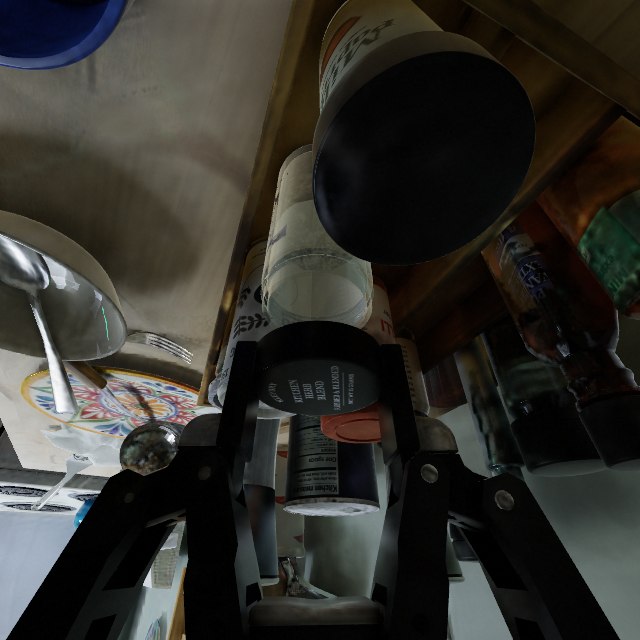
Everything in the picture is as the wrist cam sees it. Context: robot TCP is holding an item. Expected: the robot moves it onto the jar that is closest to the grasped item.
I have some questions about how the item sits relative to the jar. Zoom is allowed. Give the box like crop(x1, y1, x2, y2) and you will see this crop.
crop(210, 230, 420, 440)
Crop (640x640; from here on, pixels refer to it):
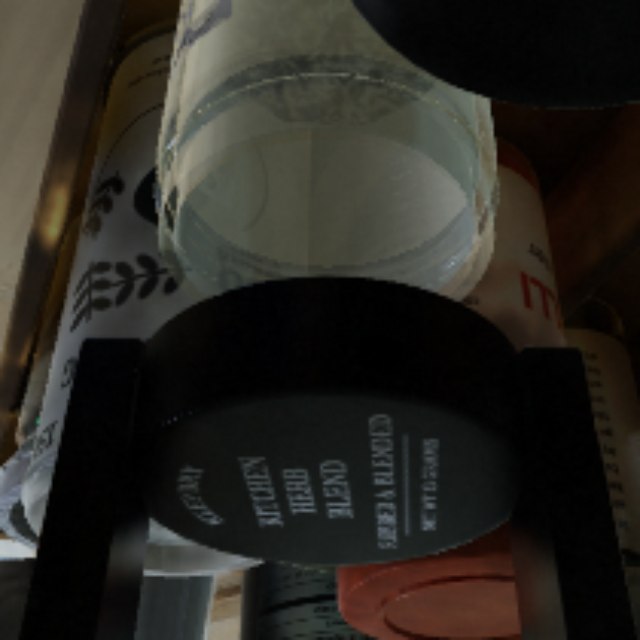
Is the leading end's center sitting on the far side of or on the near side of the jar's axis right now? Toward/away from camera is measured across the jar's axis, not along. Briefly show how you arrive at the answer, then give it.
Leading end at (330, 390), jar at (326, 249)
Gap along the axis ≈ 16.2 mm
Pushed straight on, it lands at (330, 289)
Its miss has a component of 40.3 px to the far side
Scale that way ≈ 4.57 px/mm
Offset = 40.3 / 4.57 = 8.8 mm
Answer: far side
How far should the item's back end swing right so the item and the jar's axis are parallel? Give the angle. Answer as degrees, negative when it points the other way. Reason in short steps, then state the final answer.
Leading end at (330, 390)
10 mm back along its center line: (329, 461)
If it were straight, that would be at (329, 461)
The difference has a component of 0.1 px right
At about 8.2 px/mm, that's 0.1 / 8.2 = 0.0 mm
Its back end leans asin(0.0 / 10) = 0° that way
Answer: 0
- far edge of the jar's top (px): (325, 343)
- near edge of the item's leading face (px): (331, 273)
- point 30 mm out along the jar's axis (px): (324, 456)
